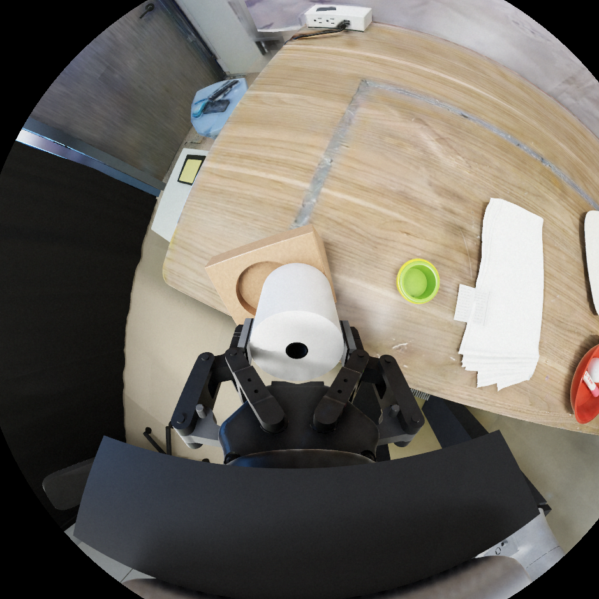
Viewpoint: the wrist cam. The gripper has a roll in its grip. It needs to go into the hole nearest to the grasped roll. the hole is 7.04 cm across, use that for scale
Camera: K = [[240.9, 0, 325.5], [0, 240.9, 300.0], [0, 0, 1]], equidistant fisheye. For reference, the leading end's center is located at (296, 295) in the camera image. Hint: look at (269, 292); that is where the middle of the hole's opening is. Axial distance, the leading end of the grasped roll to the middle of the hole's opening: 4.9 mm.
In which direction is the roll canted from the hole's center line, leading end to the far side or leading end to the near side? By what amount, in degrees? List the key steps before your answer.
Leading end at (296, 295)
50 mm back along its center line: (296, 325)
If it were straight, that would be at (296, 328)
The difference has a component of 2.6 px to the near side
At about 0.92 px/mm, that's 2.6 / 0.92 = 2.8 mm
Its back end leans asin(2.8 / 50) = 3° that way, so its leading end points to the far side
Final answer: 3° to the far side
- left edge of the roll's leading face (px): (262, 292)
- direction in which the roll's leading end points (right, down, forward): [-0.10, -0.52, 0.85]
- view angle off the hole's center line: 33°
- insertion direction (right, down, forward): [-0.10, -0.57, 0.82]
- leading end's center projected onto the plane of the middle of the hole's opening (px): (296, 292)
